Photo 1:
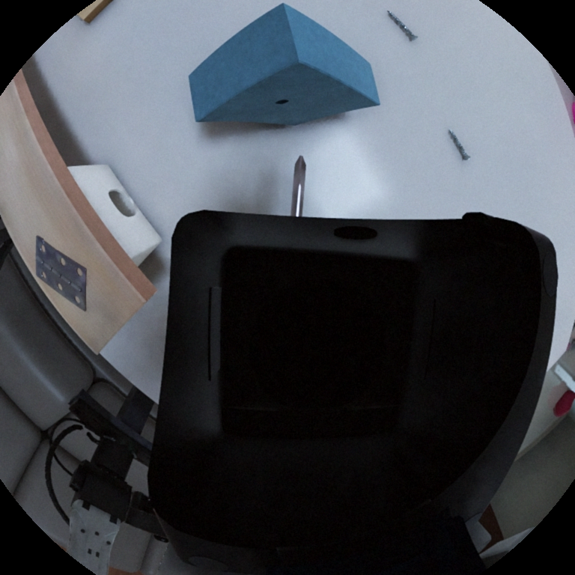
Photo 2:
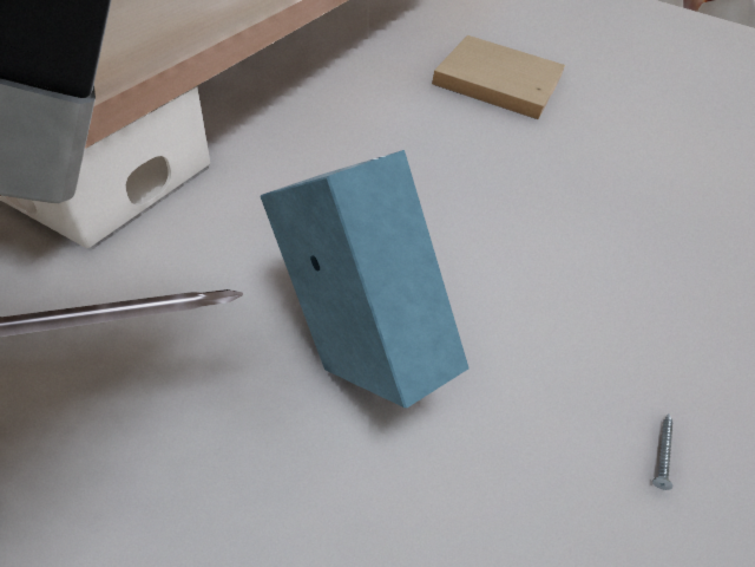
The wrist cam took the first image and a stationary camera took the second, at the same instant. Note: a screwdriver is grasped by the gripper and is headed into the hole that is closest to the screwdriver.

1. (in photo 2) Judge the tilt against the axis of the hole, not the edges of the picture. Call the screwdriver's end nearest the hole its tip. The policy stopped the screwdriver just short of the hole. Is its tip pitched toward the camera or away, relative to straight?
Its tip is pitched toward the camera.
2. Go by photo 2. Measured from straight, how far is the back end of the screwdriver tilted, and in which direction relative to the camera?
4°, away from the camera
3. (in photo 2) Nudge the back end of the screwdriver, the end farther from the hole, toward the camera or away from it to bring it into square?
Toward the camera
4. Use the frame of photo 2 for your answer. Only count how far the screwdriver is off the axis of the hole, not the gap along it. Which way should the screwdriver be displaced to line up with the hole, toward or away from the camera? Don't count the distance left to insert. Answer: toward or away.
away
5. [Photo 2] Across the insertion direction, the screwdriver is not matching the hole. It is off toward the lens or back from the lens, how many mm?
Toward the lens, 5.6 mm.
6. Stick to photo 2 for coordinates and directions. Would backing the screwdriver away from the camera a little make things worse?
No
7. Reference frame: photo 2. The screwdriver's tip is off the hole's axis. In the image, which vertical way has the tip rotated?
Down
